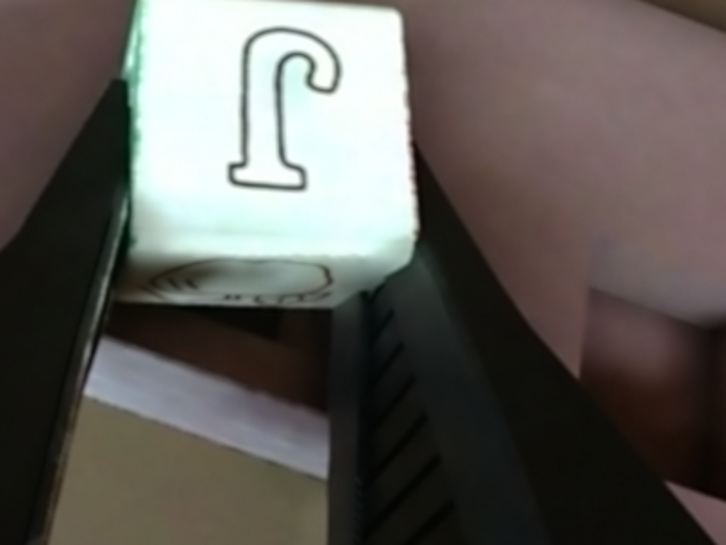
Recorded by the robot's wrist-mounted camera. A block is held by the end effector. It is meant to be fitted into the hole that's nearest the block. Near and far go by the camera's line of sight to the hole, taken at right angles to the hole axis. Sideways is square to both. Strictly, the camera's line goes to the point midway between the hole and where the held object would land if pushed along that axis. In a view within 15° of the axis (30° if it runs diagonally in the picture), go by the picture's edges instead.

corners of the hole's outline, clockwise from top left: (149, 70), (351, 144), (301, 351), (71, 269)

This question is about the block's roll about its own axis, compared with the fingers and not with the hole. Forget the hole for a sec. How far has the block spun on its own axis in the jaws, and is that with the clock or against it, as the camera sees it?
7 degrees against the clock

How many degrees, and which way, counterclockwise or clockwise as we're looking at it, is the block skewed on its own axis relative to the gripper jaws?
7 degrees counterclockwise

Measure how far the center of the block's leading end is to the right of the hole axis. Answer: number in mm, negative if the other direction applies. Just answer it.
0.1
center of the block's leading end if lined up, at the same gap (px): (227, 192)
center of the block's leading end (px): (228, 192)

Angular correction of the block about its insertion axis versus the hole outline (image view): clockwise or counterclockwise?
clockwise

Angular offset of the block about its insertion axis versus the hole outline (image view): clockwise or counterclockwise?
counterclockwise
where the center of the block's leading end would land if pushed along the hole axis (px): (222, 202)
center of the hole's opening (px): (221, 202)
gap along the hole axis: 4.0 mm

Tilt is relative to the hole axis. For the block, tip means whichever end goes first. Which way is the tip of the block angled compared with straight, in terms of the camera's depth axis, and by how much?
Away from the camera, 4°
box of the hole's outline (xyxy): [71, 70, 351, 351]
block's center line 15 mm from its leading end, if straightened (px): (254, 149)
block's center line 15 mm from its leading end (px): (250, 156)
